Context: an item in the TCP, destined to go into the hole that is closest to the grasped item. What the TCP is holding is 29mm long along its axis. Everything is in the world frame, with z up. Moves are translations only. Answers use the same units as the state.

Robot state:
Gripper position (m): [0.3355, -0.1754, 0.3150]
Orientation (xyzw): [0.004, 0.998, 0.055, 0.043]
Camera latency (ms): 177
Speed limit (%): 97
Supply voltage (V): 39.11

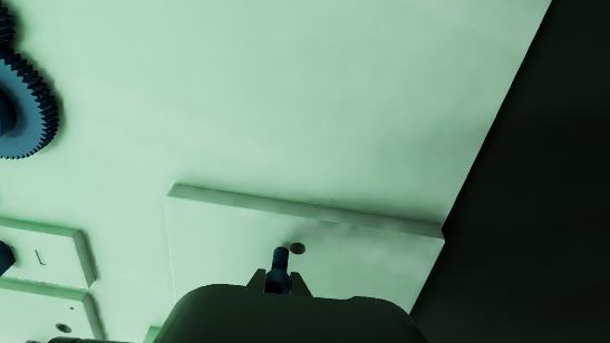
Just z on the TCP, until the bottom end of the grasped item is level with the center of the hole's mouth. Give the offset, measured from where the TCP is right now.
[0.0000, 0.0000, -0.0040]
